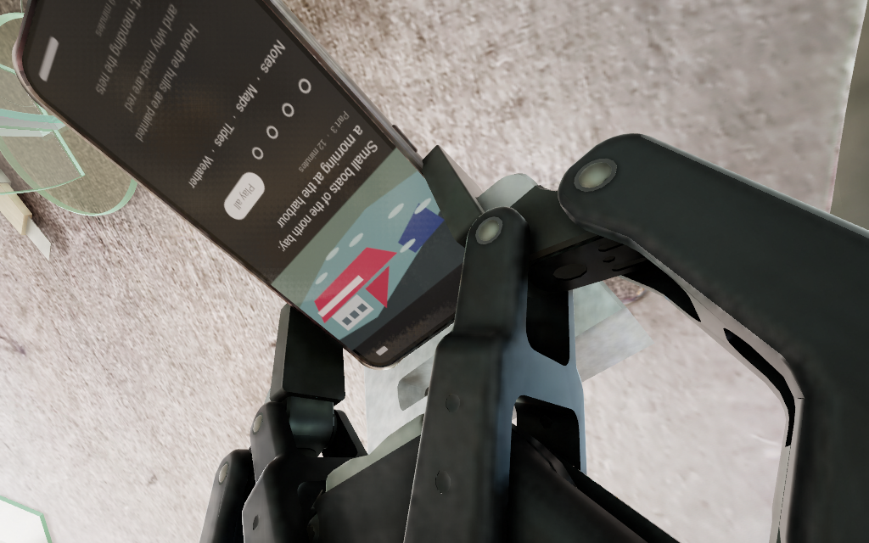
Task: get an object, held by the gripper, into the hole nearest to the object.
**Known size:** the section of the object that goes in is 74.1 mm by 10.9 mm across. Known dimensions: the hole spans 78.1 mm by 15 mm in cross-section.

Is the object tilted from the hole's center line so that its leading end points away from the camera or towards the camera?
towards
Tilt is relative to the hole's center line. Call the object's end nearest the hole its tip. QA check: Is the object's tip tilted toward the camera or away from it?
The tip is tilted 18° toward the camera.
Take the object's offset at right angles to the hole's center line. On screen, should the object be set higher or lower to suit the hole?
lower
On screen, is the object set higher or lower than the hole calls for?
higher
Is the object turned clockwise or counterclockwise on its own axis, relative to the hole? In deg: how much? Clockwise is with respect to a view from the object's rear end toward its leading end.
clockwise, 1°
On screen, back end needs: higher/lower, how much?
Lower, 16°
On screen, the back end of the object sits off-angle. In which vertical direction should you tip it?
Down
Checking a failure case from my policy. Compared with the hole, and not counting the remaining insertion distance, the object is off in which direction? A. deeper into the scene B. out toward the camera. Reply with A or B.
B
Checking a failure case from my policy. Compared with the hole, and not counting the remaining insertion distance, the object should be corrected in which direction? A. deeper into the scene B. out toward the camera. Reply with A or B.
A
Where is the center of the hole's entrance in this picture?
(459, 354)
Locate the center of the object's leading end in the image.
(445, 327)
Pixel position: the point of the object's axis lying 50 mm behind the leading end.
(346, 234)
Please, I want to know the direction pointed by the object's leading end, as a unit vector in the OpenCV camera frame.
[0.69, 0.68, 0.26]
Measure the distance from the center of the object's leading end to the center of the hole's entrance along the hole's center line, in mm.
16.8 mm
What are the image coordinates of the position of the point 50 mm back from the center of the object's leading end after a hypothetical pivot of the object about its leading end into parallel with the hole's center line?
(331, 270)
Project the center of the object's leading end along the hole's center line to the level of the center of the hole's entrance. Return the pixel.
(471, 340)
